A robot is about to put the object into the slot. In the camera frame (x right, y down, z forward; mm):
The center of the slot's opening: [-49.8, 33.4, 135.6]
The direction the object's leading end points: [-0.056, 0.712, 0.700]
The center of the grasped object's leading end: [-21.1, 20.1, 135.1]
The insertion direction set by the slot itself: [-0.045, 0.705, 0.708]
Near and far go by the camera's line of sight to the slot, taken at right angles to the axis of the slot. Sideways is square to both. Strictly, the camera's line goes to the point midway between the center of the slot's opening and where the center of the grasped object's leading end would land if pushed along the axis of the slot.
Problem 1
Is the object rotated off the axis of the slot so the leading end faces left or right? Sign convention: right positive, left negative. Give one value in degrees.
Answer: -1
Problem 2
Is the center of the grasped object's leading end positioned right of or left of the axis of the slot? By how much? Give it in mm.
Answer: right, 29.6 mm
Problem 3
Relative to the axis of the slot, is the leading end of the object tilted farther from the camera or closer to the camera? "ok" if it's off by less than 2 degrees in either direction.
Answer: ok
